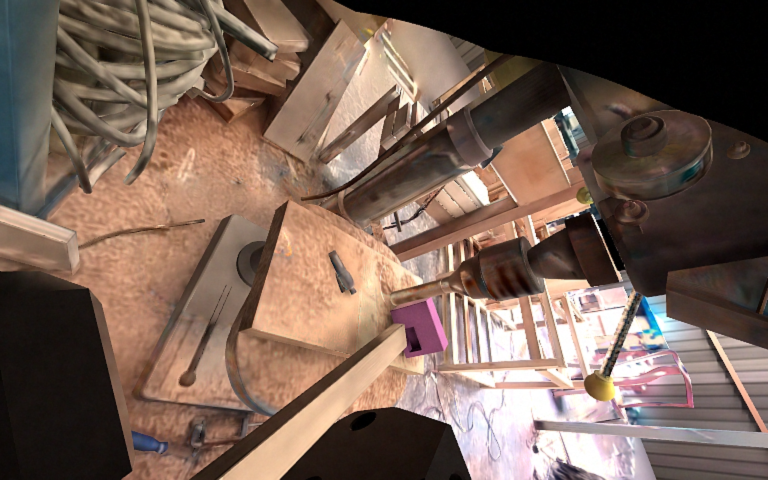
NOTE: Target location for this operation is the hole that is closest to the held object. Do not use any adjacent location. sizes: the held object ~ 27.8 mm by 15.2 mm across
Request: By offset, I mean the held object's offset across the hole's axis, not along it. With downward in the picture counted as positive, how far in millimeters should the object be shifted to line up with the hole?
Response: +11.6 mm
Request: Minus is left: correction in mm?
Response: 8.4 mm
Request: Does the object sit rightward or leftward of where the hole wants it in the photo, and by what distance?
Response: Leftward, 8.4 mm
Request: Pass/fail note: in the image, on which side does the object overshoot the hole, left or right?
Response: Left
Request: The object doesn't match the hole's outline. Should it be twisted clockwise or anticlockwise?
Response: anticlockwise
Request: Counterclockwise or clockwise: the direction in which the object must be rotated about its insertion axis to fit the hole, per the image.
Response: counterclockwise
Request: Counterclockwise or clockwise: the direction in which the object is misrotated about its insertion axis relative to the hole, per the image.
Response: clockwise
